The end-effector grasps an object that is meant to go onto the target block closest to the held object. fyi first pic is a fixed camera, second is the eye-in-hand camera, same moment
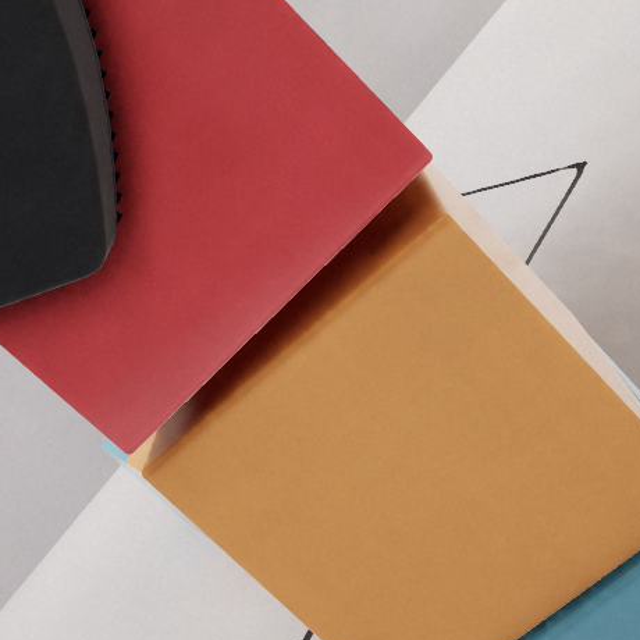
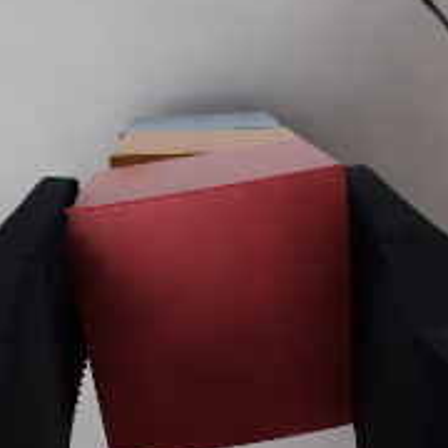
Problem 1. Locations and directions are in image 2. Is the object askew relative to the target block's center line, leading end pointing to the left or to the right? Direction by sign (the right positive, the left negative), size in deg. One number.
0
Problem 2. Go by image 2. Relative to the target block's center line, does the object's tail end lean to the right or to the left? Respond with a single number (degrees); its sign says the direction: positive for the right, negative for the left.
0
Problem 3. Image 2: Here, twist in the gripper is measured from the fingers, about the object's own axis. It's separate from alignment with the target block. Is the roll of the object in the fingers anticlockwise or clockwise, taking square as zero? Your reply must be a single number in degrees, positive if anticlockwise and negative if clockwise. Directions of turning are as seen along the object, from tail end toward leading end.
8
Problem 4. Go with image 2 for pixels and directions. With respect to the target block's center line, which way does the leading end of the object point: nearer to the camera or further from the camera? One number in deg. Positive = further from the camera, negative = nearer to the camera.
1
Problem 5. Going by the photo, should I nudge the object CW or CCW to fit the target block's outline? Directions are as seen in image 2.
Nudge it 8° CW.
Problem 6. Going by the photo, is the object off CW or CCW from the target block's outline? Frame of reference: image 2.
It's off 8° CCW.
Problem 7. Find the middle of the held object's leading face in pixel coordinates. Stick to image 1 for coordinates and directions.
x=274, y=253
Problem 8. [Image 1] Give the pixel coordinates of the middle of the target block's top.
x=292, y=269
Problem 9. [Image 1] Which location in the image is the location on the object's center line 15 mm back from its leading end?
x=184, y=165
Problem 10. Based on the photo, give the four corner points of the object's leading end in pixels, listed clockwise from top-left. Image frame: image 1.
x=173, y=312, x=367, y=122, x=437, y=158, x=127, y=461
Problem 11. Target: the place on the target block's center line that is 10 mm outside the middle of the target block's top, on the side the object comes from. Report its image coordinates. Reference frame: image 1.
x=233, y=211
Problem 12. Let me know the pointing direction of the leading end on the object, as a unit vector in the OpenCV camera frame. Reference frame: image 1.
[0.70, 0.70, 0.14]
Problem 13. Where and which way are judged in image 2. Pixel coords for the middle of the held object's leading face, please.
x=213, y=255
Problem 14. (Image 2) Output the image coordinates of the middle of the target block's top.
x=214, y=252
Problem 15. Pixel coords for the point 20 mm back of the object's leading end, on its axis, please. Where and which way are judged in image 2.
x=218, y=286
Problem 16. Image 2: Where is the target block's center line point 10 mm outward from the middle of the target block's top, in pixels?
x=216, y=266
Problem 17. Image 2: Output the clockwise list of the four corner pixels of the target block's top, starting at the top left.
x=106, y=153, x=316, y=146, x=316, y=340, x=115, y=348
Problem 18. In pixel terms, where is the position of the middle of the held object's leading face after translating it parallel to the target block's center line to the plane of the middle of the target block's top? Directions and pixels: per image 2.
x=213, y=251
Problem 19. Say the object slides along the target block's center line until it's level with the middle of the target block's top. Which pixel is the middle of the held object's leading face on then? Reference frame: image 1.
x=291, y=270
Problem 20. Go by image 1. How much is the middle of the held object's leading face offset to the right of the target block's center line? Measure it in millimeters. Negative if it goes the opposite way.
-0.1
